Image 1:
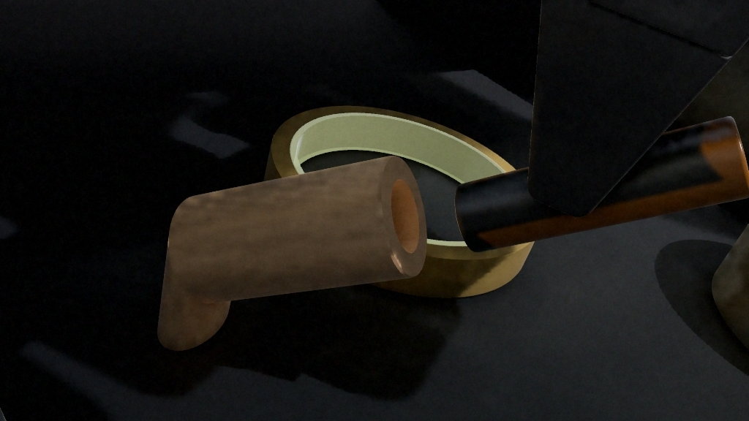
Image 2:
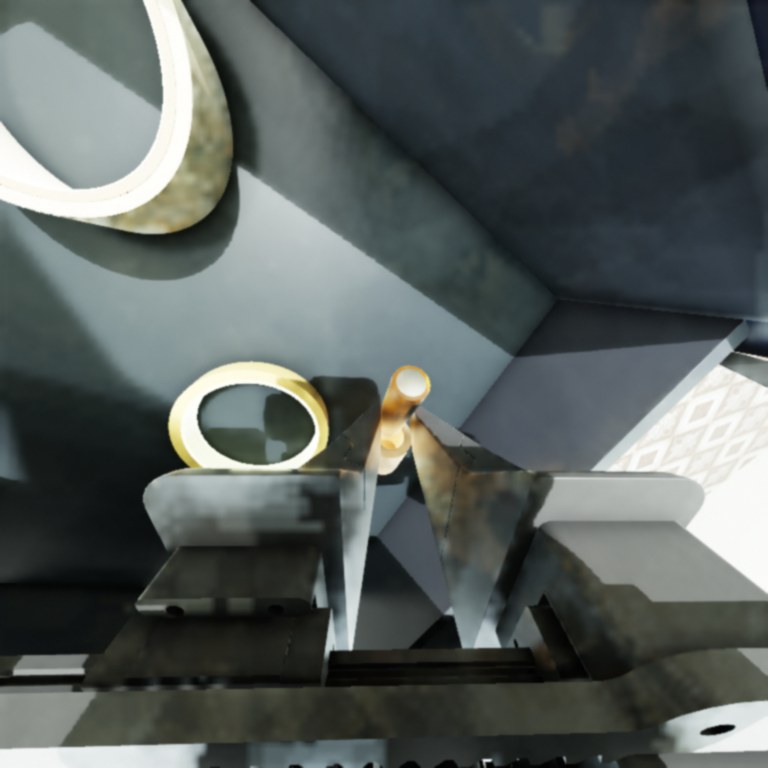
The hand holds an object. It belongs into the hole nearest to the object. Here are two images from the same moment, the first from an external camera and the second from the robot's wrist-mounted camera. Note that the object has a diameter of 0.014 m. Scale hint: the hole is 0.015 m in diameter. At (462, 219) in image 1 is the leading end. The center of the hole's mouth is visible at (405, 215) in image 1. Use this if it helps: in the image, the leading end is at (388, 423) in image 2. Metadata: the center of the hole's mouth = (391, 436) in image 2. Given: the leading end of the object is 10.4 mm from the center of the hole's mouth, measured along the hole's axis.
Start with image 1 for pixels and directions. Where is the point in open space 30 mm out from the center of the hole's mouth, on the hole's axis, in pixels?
(557, 190)
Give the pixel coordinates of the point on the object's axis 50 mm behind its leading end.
(740, 156)
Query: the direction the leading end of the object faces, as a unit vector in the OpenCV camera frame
[-0.87, 0.22, 0.43]
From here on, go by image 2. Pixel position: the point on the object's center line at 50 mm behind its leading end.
(411, 382)
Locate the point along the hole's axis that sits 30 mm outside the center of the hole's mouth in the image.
(399, 415)
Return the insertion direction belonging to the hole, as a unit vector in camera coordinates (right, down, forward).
[-0.10, 0.51, 0.85]
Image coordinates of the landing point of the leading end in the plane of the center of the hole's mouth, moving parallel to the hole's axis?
(386, 430)
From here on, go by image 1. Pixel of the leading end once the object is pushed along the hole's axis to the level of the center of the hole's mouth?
(413, 227)
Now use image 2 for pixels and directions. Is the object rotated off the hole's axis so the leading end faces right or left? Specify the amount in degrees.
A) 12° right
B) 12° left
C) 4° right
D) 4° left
D
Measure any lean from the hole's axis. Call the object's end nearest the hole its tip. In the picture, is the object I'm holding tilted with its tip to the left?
Yes
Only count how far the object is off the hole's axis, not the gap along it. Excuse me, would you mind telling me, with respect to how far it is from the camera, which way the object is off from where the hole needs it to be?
Too far from the camera
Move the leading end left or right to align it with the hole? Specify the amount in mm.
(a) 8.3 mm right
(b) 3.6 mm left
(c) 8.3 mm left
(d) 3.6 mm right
d
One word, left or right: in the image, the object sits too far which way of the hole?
left
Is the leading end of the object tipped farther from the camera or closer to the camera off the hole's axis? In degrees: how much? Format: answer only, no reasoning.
farther, 3°
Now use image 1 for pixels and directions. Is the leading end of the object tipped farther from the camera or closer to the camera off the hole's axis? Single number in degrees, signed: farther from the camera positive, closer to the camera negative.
+4
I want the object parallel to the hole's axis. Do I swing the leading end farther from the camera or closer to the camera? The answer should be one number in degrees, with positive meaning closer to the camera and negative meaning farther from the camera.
+4
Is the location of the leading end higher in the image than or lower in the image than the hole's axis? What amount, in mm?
lower, 2.5 mm
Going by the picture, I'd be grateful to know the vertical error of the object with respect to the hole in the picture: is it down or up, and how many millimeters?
Down, 2.5 mm
